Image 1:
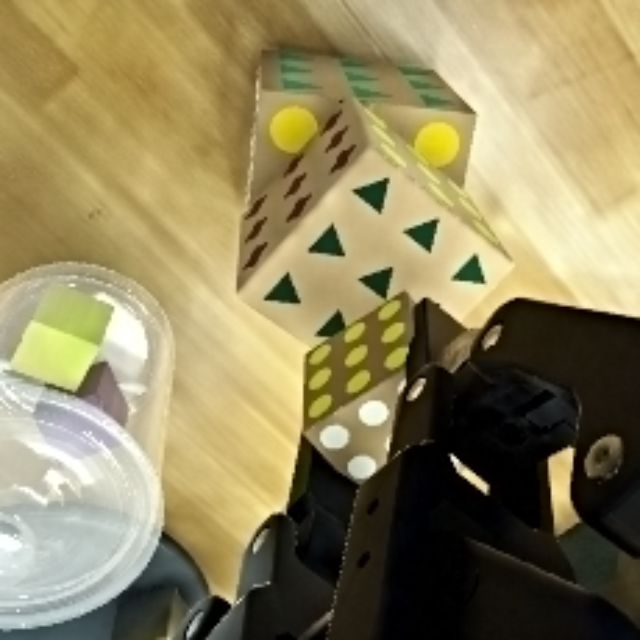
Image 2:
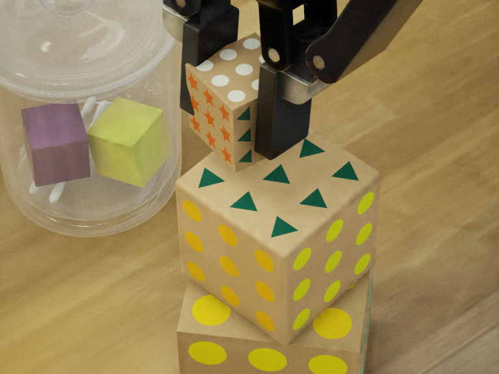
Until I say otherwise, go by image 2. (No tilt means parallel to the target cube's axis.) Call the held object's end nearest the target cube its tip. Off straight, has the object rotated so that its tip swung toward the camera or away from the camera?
Toward the camera

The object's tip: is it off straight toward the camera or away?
Toward, by 4°.

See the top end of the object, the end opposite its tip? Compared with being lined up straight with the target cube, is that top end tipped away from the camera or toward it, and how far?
Away from the camera, 4 degrees.

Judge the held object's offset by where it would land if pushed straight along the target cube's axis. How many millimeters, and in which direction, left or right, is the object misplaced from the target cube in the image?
11.2 mm, left

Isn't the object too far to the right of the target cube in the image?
No

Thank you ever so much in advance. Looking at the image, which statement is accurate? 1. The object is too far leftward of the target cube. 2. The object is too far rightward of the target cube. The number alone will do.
1

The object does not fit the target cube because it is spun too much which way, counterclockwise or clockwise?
clockwise

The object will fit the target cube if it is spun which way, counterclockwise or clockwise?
counterclockwise

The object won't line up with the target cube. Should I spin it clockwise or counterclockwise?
Spin it 13° counterclockwise.

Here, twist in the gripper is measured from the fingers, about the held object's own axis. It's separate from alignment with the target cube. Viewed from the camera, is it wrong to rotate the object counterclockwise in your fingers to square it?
No
